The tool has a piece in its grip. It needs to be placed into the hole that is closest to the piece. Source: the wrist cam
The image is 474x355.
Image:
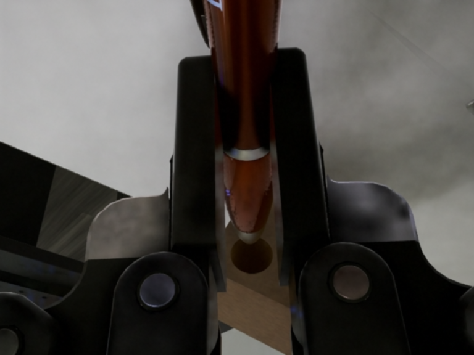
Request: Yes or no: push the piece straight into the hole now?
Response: No. Swing the piece's tail end 7° away from the camera, pivoting on its leading end. Move the piece 1 mm right and 4 mm away from the camera. Then push it straight in.

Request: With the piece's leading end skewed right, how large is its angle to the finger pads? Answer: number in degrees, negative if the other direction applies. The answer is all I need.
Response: 0
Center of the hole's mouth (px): [251, 254]
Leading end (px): [249, 238]
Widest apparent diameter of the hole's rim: 42 px
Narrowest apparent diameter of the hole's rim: 37 px
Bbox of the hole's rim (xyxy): [230, 236, 272, 273]
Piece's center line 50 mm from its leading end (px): [246, 145]
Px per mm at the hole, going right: 3.0
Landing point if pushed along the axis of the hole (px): [249, 265]
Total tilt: 7°
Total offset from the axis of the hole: 4 mm
